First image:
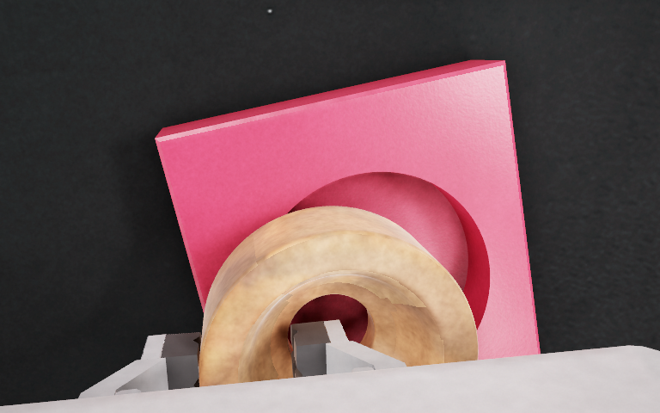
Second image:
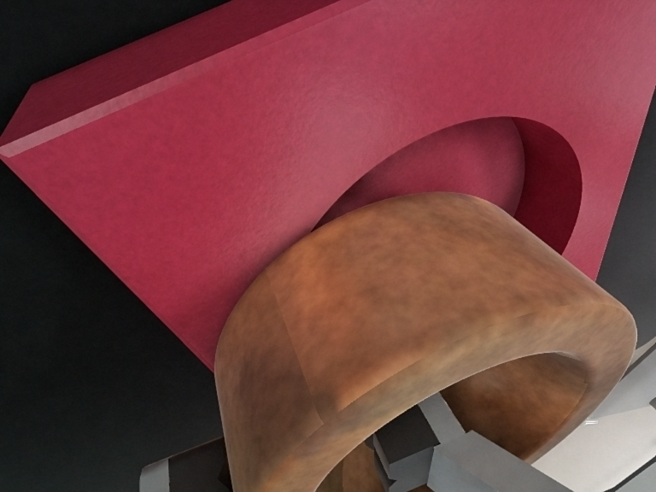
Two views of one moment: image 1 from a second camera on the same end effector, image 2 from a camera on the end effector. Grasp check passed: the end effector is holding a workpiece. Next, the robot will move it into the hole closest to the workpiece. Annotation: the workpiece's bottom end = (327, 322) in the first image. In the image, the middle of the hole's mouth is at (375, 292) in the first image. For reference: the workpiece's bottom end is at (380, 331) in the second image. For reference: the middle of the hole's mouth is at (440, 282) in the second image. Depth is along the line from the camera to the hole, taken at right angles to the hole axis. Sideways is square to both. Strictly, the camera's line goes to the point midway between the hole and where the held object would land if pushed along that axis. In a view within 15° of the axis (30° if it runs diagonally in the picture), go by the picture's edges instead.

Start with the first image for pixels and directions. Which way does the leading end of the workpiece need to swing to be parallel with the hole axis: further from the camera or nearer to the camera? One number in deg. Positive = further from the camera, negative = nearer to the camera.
-1
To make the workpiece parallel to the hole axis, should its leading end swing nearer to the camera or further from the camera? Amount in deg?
1° nearer
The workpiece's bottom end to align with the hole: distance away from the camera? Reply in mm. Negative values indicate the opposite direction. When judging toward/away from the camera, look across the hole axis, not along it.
-0.8
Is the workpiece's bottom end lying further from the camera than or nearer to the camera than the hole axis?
Further
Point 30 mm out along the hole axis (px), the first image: (402, 331)
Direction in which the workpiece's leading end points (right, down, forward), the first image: [-0.16, -0.23, 0.96]
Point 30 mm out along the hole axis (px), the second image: (533, 389)
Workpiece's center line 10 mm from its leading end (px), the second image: (400, 365)
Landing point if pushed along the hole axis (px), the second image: (378, 329)
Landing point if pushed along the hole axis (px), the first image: (326, 321)
